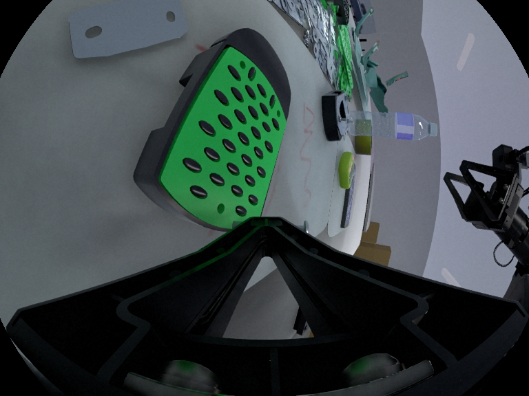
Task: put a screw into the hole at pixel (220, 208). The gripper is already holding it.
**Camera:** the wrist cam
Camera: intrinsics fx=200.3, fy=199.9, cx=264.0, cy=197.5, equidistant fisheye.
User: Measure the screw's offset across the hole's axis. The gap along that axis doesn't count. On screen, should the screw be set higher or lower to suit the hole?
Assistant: higher
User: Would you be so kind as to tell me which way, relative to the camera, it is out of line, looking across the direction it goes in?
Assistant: Away from the camera
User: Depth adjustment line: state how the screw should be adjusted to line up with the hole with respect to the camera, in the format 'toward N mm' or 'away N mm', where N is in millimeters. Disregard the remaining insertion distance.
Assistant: toward 5.4 mm
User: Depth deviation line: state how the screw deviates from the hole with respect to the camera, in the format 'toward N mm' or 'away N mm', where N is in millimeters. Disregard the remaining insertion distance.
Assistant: away 5.4 mm
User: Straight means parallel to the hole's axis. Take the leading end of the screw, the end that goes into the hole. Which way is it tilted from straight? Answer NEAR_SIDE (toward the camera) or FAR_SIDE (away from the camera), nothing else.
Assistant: NEAR_SIDE
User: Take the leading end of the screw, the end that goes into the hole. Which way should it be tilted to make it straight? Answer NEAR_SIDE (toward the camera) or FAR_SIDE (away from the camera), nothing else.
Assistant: FAR_SIDE
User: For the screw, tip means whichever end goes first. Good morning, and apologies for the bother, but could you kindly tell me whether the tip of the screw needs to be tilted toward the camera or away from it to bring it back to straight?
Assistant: Away
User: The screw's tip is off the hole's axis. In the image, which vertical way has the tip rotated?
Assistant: Down
